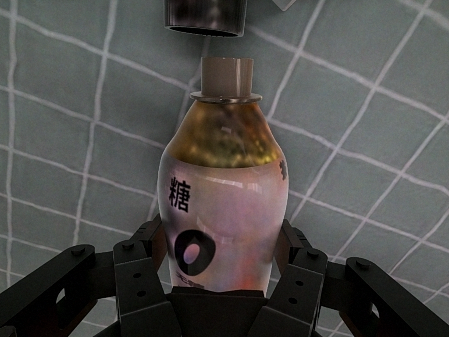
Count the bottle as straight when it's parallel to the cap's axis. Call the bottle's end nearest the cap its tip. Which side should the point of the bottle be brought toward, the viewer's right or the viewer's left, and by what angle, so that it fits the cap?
The viewer's right, 3.3°
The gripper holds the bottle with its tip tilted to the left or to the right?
The tip is tilted to the left.
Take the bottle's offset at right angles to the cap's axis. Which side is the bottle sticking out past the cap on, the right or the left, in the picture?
right
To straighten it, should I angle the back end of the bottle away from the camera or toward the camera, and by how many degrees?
Away from the camera, 1.6 degrees
